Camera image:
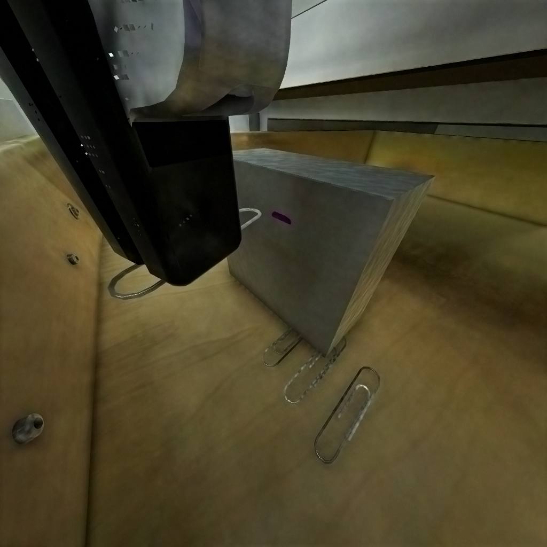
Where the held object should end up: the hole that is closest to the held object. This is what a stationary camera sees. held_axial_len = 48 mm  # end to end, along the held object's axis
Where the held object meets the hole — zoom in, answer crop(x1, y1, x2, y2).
crop(210, 140, 310, 240)
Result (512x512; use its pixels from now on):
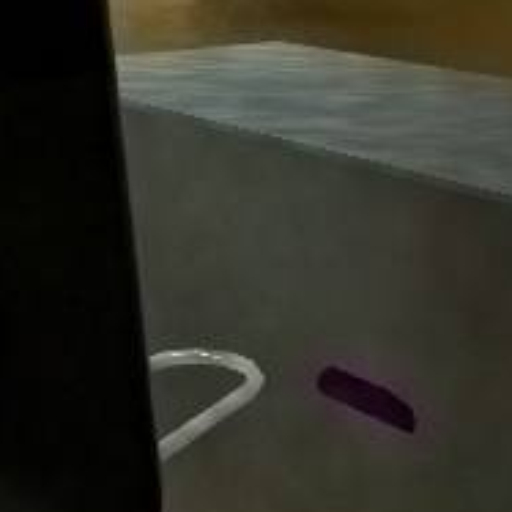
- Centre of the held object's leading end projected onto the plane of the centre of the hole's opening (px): (376, 311)
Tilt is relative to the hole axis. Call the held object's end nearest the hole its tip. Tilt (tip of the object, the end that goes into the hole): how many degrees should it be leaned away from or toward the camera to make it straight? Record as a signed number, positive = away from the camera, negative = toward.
-15°
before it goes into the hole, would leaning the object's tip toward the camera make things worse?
no
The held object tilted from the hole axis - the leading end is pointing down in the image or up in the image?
Up
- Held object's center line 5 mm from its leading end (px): (189, 381)
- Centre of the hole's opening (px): (364, 396)
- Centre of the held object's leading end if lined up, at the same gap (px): (228, 447)
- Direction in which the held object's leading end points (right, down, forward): [0.50, -0.57, 0.66]
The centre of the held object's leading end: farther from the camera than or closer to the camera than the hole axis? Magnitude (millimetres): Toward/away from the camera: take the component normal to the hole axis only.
Closer, 4.3 mm
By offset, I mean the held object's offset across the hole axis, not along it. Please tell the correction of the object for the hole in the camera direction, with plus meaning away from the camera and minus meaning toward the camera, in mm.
+4.3 mm
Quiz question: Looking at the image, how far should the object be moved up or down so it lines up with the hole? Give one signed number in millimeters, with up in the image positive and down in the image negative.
-5.9 mm
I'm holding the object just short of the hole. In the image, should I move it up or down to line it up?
down
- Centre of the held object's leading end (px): (231, 356)
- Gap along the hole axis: 14.4 mm
